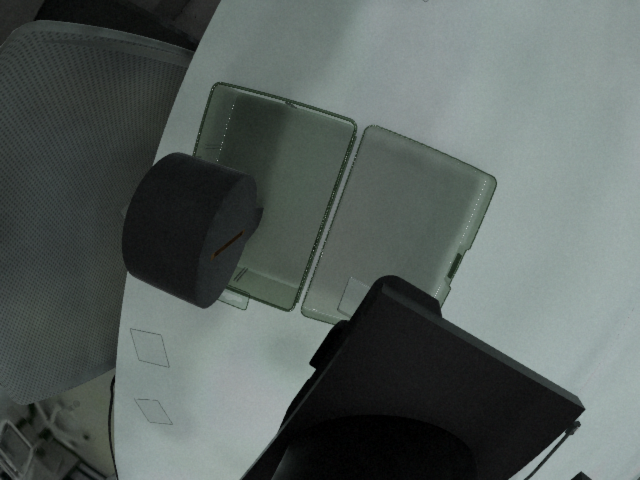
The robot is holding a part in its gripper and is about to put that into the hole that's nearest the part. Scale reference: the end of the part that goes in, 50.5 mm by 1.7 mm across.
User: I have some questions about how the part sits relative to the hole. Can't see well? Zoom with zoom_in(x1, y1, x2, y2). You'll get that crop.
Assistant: zoom_in(130, 130, 480, 480)
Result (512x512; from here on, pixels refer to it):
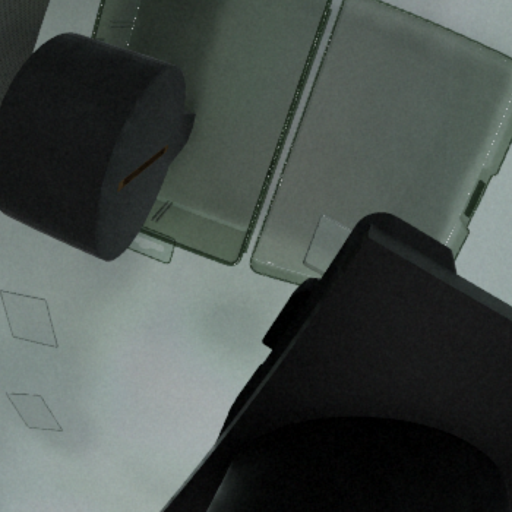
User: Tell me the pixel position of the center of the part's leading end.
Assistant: (313, 235)
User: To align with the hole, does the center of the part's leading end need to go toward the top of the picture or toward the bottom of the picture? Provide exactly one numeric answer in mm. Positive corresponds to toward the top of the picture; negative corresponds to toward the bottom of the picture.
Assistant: 3.7
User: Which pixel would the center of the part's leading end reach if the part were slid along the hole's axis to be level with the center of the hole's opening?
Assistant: (123, 165)
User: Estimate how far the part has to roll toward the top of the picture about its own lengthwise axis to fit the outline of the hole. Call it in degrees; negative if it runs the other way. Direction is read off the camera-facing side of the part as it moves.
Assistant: -0.8
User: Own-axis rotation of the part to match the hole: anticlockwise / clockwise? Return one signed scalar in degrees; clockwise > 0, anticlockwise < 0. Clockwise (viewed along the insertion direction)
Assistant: -0.8
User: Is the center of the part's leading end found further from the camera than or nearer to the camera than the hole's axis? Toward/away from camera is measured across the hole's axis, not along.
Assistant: nearer
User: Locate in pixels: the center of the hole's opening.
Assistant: (145, 165)
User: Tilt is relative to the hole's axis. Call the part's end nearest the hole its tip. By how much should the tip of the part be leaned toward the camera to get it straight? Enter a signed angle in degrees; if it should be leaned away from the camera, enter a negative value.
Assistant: 2.5°
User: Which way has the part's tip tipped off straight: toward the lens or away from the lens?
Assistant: Away from the lens, by 2.5°.
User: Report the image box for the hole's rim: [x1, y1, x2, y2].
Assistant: [122, 146, 165, 187]
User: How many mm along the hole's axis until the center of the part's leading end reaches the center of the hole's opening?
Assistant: 80.5 mm
